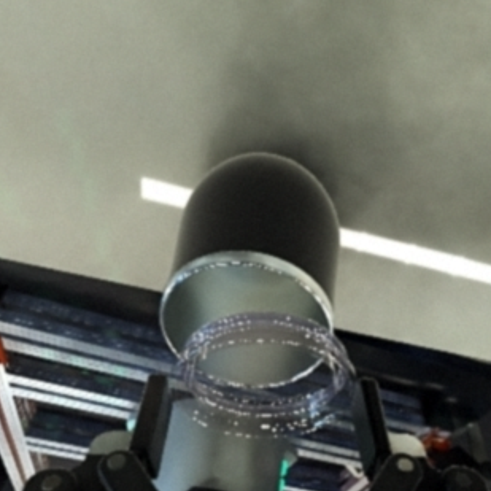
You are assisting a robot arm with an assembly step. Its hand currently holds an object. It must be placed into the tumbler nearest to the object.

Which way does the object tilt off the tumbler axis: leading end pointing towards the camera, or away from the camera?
towards

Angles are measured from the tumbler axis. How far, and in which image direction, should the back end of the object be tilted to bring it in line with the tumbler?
4° to the left

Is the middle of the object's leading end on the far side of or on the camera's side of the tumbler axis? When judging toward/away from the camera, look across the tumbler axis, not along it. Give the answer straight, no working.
far side

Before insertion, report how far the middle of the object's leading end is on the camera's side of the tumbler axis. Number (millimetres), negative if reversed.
-2.6

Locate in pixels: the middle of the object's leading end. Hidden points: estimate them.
(264,364)

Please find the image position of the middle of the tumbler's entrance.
(246,334)

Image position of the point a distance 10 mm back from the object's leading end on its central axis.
(264,383)

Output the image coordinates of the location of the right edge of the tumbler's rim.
(327,346)

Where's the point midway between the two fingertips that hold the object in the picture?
(264,370)

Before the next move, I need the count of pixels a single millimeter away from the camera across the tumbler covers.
1.6

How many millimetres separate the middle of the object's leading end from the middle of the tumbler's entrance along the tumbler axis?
13.6 mm

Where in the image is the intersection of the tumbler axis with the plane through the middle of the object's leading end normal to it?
(243,357)

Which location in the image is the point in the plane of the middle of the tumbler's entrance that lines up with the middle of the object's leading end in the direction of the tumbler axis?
(267,341)

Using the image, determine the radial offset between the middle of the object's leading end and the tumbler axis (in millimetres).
10.2
